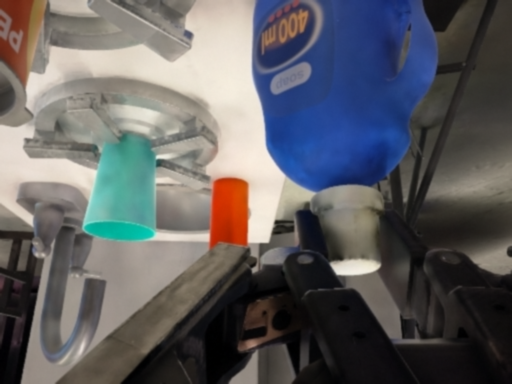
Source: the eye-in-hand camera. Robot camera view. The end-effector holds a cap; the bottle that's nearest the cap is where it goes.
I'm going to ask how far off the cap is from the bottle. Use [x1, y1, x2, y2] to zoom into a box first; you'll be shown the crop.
[270, 160, 410, 300]
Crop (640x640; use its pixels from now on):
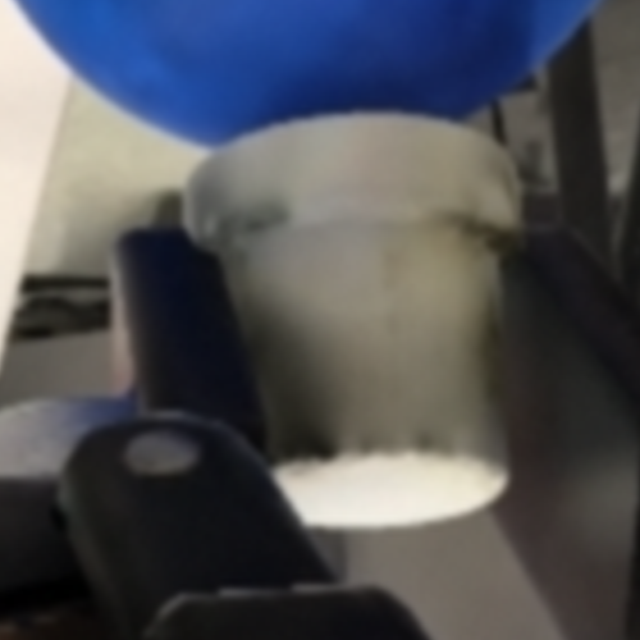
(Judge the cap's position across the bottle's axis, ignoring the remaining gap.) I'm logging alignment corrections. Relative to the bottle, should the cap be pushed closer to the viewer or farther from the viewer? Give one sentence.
It should be pushed farther from the viewer.
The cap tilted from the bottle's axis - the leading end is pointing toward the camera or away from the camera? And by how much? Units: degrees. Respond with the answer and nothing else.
Away, 4 degrees
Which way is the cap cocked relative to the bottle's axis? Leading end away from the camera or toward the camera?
Away
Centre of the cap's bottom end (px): [347, 183]
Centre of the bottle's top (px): [339, 138]
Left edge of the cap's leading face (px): [183, 195]
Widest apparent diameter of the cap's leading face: 333 px
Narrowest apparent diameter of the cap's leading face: 134 px
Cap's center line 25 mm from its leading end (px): [373, 495]
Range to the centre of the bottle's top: 17.0 cm
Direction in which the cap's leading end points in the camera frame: [0.01, -0.90, 0.43]
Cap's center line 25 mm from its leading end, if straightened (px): [367, 501]
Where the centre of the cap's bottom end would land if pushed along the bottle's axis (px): [343, 129]
